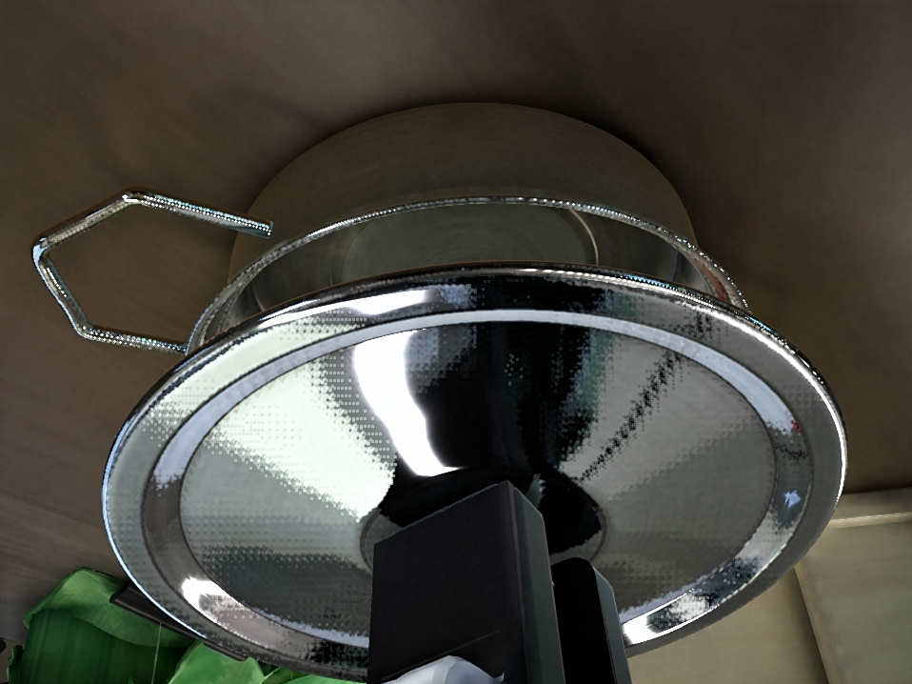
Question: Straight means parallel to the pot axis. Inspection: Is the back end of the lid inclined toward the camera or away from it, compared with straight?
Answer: The back end is inclined 8° toward the camera.

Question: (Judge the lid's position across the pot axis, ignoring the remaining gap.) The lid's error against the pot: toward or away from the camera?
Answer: Toward
